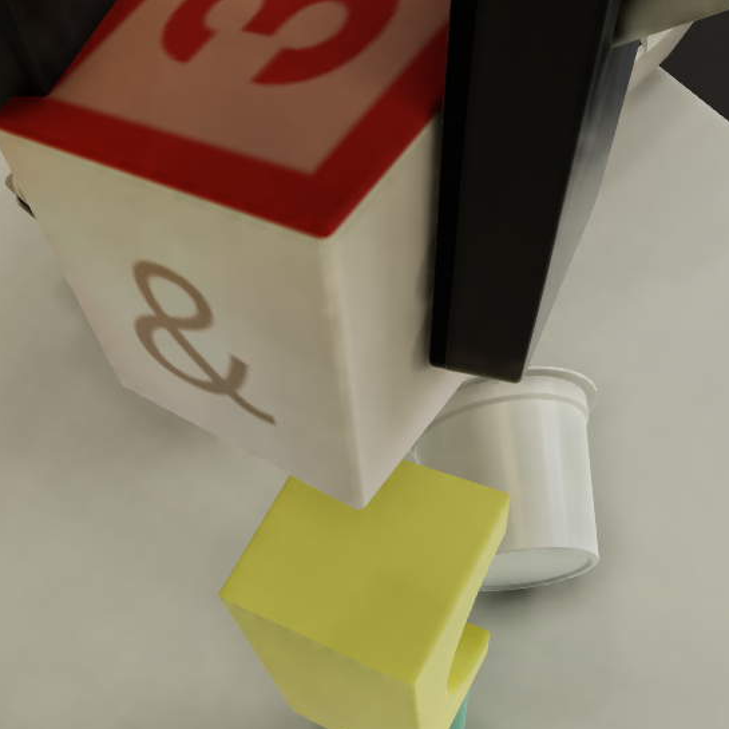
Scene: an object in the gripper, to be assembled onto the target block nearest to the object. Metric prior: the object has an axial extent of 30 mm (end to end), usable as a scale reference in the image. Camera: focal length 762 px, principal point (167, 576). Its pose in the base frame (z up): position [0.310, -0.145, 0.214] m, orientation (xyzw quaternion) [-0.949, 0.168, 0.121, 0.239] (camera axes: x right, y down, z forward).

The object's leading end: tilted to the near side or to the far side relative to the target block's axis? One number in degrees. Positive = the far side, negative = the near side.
0
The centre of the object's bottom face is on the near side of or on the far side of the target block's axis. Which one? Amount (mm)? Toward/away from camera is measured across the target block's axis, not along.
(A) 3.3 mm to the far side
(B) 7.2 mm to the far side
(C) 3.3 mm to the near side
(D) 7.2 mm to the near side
B
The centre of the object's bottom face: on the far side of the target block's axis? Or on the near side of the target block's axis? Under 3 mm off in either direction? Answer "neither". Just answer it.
Far side
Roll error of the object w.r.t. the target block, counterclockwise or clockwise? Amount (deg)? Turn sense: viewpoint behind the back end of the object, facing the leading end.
Clockwise, 8°
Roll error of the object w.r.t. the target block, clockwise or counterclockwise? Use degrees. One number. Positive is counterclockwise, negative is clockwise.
-8
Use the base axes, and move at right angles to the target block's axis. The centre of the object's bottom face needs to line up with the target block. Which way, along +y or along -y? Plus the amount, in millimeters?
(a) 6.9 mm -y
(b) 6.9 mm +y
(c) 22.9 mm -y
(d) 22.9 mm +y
a
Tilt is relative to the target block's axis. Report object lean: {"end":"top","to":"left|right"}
{"end":"top","to":"right"}
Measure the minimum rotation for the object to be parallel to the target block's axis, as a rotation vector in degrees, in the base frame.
[0, -2, 0]
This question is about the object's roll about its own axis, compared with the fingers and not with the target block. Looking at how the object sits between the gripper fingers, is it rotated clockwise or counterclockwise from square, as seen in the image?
Clockwise
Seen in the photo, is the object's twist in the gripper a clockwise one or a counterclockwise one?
It's a clockwise twist.
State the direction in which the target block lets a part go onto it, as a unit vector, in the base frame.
[0.00, 0.00, -1.00]
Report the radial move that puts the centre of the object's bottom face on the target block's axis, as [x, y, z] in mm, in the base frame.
[-2.1, -6.9, 0.0]
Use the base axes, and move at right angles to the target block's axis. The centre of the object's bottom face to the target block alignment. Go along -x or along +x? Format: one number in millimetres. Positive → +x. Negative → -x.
-2.1
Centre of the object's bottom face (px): (321, 334)
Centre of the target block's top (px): (358, 546)
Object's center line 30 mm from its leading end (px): (272, 18)
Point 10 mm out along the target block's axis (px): (351, 509)
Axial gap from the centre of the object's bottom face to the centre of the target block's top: 33.0 mm
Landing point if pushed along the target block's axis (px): (353, 499)
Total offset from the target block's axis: 7.2 mm
